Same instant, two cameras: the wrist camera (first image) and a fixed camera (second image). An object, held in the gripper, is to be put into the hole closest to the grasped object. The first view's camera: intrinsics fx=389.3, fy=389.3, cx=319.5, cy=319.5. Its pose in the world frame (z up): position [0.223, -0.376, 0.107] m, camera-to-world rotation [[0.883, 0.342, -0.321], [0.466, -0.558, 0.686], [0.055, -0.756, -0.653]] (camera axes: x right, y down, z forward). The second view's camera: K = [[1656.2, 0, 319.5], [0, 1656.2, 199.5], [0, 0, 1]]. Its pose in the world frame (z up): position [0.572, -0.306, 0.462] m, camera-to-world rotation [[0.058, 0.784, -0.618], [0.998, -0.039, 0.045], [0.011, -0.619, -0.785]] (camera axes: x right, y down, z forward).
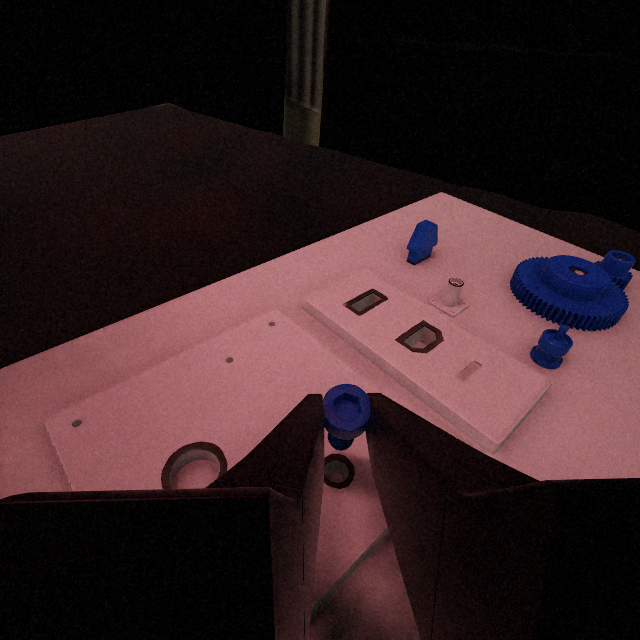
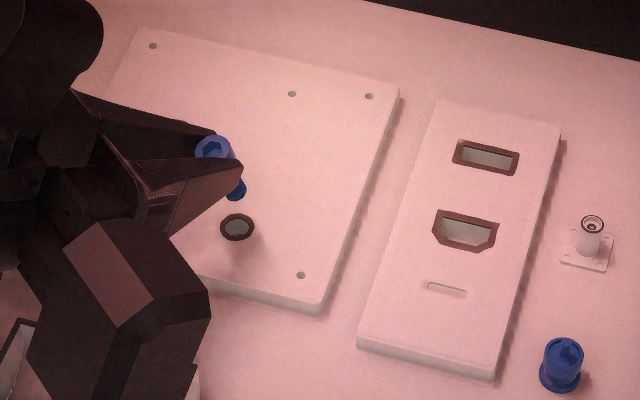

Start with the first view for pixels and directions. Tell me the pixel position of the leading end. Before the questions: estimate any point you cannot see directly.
x=340, y=437
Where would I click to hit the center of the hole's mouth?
x=336, y=470
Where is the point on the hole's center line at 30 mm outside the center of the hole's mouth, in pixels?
x=345, y=420
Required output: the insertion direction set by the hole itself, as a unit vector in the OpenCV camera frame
[-0.06, 0.76, 0.65]
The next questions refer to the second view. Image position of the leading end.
x=236, y=191
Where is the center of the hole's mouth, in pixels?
x=236, y=226
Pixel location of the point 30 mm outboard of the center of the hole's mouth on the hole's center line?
x=234, y=175
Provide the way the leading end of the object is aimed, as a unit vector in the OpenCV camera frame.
[0.25, 0.50, 0.83]
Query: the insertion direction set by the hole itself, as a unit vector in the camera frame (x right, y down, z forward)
[-0.01, 0.62, 0.79]
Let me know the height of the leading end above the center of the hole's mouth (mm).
19.9
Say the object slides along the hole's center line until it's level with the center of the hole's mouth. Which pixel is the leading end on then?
x=237, y=225
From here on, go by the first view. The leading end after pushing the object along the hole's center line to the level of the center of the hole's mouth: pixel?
x=335, y=469
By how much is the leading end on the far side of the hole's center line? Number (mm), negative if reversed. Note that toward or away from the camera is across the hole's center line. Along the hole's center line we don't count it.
0.5
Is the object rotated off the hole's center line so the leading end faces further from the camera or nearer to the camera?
further
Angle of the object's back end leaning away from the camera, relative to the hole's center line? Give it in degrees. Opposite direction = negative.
-17
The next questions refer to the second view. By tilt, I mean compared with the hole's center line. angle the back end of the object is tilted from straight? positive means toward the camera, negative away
+6°
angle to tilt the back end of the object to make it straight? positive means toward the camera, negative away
-6°
